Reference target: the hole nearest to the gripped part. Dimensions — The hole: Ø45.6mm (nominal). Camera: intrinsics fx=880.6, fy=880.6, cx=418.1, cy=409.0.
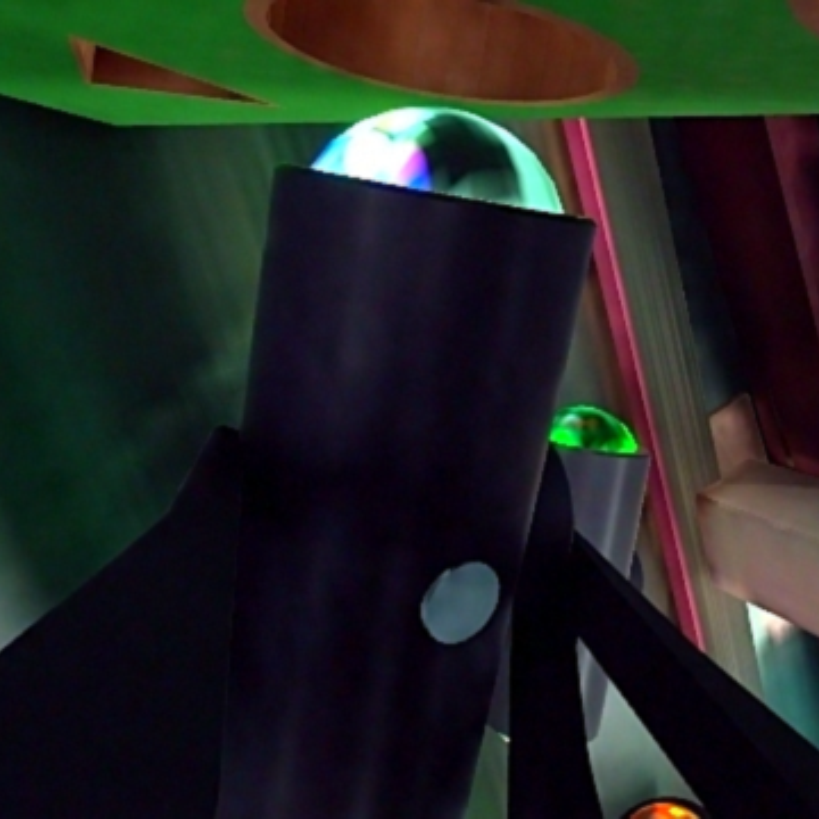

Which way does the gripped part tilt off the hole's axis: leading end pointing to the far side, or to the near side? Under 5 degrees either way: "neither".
near side
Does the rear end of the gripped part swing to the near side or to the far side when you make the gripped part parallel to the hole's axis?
near side
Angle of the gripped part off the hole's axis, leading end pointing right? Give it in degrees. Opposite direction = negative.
0.9
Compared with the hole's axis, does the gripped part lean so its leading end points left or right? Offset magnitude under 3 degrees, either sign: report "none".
none
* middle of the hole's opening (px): (441, 53)
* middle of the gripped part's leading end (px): (451, 110)
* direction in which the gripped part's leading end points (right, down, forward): [0.17, -0.95, -0.25]
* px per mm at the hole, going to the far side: 2.1
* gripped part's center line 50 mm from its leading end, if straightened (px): (393, 477)
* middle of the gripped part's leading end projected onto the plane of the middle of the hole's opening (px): (460, 58)
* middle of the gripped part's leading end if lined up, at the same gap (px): (432, 105)
